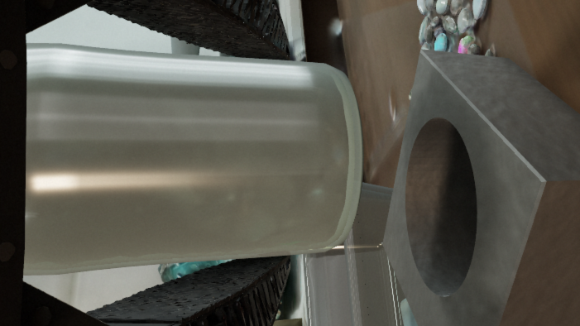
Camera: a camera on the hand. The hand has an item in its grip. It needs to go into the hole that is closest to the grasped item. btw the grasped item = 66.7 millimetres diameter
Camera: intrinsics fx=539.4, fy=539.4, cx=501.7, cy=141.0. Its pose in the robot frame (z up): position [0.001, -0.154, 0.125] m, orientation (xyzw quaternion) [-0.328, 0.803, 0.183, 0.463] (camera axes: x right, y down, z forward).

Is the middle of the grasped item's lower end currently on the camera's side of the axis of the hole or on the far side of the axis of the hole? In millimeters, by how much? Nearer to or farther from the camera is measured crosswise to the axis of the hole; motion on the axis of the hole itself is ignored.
Far side, 7.0 mm

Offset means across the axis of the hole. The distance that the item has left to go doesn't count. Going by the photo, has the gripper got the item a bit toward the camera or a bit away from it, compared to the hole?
A bit away from the camera, 7.0 mm.

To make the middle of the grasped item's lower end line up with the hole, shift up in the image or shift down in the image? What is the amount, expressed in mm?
Down, 19.0 mm

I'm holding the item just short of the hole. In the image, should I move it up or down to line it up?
down

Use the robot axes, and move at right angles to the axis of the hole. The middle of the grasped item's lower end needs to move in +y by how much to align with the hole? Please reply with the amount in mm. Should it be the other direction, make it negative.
7.3

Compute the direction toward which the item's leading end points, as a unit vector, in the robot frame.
[0.02, 0.02, -1.00]

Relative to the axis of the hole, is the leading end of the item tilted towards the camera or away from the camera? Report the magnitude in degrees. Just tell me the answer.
Away, 1 deg

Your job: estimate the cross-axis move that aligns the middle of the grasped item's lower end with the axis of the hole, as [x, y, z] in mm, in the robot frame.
[-18.9, 7.3, 0.0]

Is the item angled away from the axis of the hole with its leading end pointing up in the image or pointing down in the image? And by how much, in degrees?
0 deg

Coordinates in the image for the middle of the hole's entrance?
[436, 205]

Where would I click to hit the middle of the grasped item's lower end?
[340, 157]

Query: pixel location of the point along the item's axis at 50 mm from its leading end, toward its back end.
[180, 157]

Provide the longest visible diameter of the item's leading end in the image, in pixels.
166 px

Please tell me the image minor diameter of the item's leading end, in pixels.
46 px

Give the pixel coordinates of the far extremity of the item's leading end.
[320, 160]

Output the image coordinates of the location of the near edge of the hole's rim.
[477, 208]

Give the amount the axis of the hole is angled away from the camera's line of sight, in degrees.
67 deg

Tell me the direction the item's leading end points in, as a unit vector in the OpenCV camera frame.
[0.85, 0.01, 0.53]

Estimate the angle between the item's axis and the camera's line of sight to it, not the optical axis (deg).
75 deg

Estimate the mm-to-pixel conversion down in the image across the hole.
2.6

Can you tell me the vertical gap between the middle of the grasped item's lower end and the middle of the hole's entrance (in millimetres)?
34.0 mm

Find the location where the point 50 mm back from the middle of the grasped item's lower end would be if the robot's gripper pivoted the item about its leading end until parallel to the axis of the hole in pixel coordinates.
[180, 158]

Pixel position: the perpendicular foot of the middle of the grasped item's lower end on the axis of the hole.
[346, 210]

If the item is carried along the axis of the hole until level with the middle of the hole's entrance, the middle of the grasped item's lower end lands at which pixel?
[428, 156]

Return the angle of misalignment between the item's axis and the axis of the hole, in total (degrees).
1 deg
